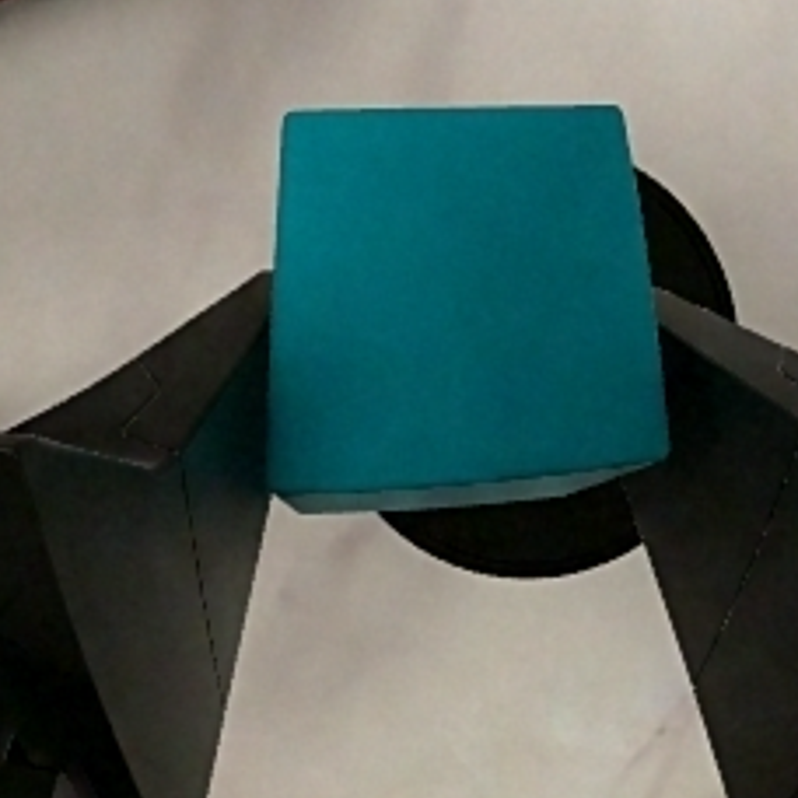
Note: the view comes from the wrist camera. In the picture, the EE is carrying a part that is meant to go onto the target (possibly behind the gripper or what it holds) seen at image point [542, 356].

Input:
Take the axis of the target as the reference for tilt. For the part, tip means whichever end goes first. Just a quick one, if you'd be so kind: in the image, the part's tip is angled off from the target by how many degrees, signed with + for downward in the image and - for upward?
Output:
+15.7°

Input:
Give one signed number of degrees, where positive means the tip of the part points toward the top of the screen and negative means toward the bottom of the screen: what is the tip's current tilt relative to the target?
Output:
-15.7
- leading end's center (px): (433, 368)
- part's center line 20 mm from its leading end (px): (452, 331)

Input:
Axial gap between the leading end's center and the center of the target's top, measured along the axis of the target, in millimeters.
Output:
Unclear when looking along the axis: probably 24 to 41 mm. A look from the side would settle it.
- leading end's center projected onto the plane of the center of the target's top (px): (413, 363)
